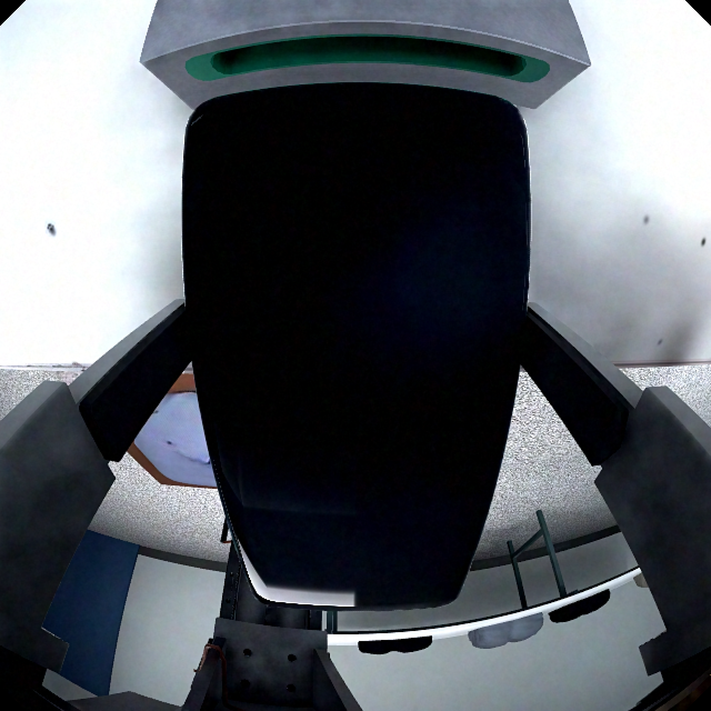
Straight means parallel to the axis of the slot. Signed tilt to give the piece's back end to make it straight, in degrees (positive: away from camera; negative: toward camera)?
-3°
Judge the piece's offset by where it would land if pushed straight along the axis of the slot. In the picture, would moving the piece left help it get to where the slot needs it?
No
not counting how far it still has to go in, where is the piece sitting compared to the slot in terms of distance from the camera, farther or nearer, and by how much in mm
nearer, 2.8 mm
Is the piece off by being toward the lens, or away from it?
Toward the lens, 2.8 mm.
